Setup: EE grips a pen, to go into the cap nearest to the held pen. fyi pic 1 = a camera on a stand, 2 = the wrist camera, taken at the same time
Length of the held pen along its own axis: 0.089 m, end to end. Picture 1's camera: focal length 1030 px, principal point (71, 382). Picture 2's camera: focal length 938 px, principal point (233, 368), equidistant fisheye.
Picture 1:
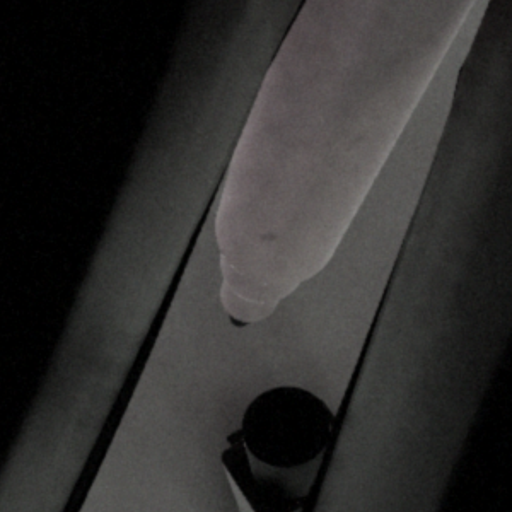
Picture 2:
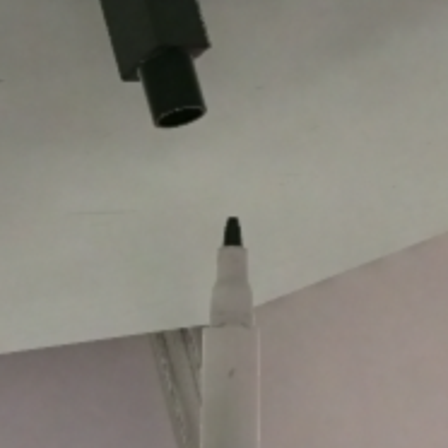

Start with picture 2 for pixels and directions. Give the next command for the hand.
Tilt the pen's back end 16 deg right, pivoting on its leading end. Move the pen 3.7 mm left and 2.3 mm closer to the camera. Then push it straight in.
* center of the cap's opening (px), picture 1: (285, 425)
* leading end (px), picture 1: (239, 318)
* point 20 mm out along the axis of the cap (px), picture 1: (268, 340)
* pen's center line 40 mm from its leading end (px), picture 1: (348, 52)
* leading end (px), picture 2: (232, 217)
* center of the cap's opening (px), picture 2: (180, 117)
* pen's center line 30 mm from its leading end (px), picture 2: (230, 403)
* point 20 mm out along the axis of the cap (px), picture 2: (213, 231)
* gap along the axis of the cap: 18.0 mm
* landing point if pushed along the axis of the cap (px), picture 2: (203, 115)
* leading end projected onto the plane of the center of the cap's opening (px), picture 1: (258, 397)
